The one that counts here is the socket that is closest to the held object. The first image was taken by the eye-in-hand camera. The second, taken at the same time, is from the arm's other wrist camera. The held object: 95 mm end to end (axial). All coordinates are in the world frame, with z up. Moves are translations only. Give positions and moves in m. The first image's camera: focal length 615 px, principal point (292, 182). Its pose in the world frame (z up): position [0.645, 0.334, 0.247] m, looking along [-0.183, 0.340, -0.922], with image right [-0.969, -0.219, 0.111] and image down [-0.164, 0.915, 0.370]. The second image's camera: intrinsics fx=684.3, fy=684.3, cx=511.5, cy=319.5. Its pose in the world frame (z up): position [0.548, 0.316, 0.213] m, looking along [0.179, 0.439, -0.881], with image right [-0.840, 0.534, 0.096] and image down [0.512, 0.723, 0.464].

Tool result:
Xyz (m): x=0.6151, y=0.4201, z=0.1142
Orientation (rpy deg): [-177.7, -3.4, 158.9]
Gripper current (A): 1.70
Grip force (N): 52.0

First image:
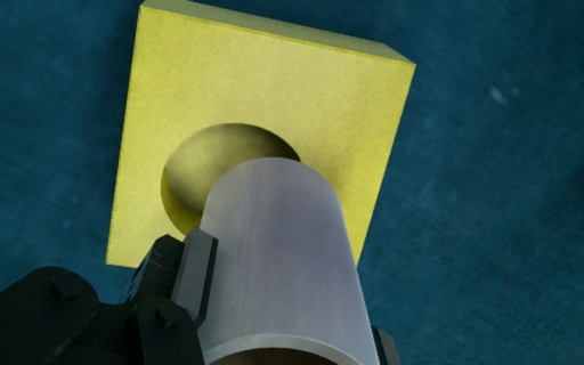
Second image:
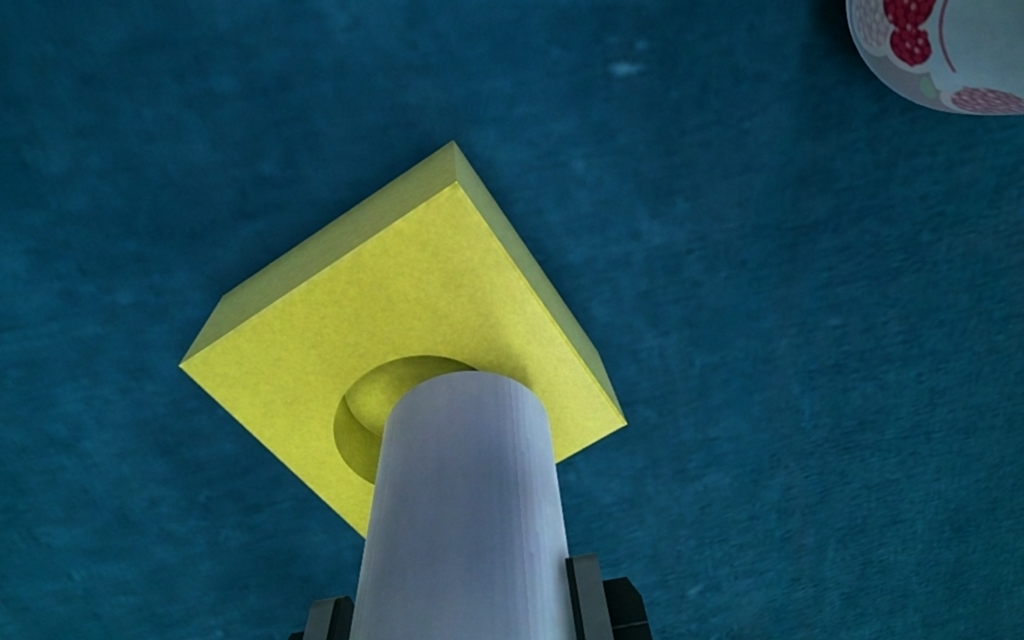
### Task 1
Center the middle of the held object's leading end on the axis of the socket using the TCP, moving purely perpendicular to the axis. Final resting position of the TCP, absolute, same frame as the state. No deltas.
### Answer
x=0.6287, y=0.4166, z=0.1142
